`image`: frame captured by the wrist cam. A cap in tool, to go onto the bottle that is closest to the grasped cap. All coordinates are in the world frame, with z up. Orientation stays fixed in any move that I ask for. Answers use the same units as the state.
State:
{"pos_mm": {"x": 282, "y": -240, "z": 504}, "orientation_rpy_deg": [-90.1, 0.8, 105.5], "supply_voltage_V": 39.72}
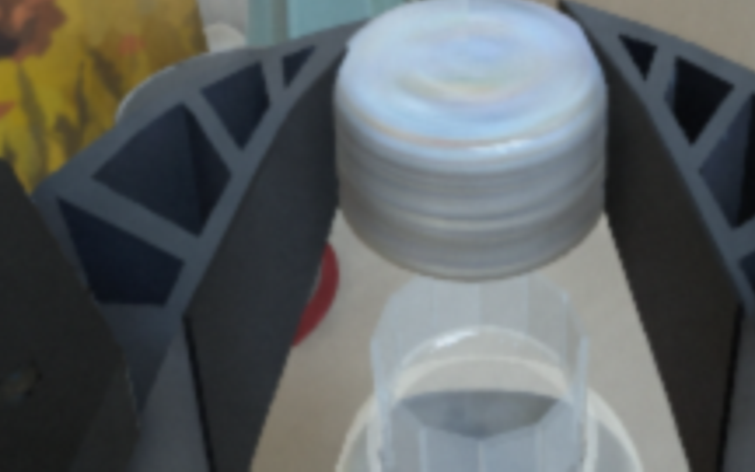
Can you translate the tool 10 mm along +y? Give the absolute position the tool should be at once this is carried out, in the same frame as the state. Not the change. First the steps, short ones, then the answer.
Now at {"x": 282, "y": -240, "z": 504}
Move by {"x": 0, "y": 10, "z": 0}
x: 282 + 0 = 282
y: -240 + 10 = -230
z: 504 + 0 = 504
So: {"x": 282, "y": -230, "z": 504}
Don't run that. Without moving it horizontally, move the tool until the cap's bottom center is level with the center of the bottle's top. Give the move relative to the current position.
{"x": 0, "y": 0, "z": -31}
